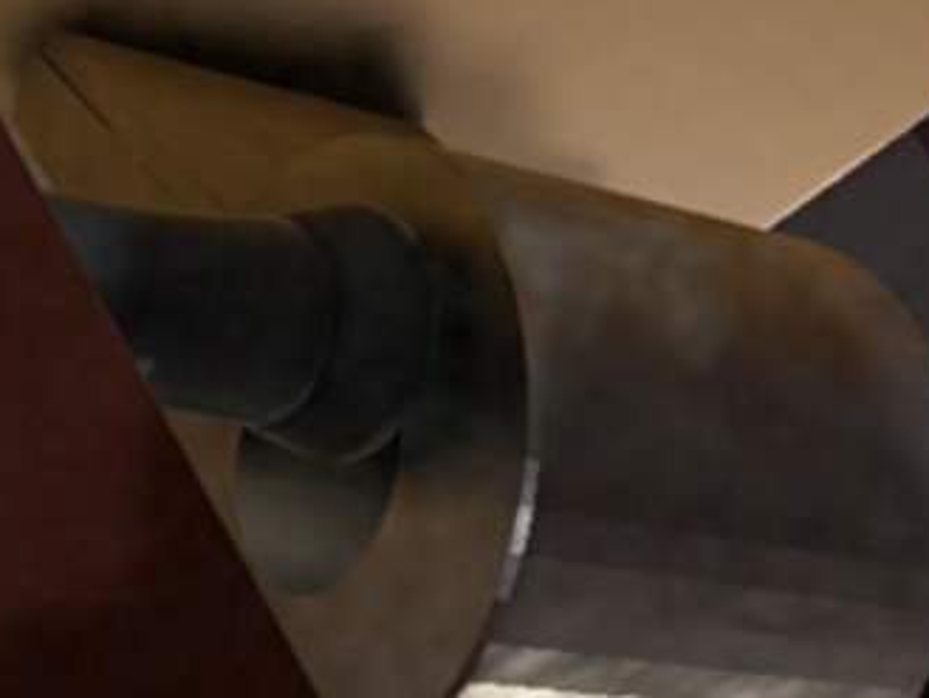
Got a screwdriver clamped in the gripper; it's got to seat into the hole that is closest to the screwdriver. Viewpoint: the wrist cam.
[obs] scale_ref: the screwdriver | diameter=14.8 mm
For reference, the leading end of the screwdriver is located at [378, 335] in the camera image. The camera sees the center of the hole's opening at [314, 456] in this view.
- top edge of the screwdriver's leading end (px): [394, 220]
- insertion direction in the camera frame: [0.77, 0.22, 0.60]
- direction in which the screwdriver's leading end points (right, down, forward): [0.73, 0.16, 0.66]
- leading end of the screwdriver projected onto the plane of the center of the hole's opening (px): [378, 335]

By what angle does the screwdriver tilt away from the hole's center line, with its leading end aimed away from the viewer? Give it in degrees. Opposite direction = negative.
4

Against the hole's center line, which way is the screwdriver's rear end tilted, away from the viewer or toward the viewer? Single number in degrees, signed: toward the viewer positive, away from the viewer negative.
4

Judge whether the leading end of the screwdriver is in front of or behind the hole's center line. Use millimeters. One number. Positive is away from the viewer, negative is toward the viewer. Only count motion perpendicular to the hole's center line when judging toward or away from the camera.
-4.1

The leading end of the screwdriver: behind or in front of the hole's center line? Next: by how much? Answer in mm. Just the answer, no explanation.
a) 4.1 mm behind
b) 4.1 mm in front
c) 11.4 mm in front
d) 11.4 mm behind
b

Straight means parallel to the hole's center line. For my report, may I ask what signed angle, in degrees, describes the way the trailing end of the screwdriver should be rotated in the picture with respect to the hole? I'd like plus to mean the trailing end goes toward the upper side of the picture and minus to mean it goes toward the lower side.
+3°

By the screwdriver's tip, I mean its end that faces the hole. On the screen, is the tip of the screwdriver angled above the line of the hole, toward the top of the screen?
Yes
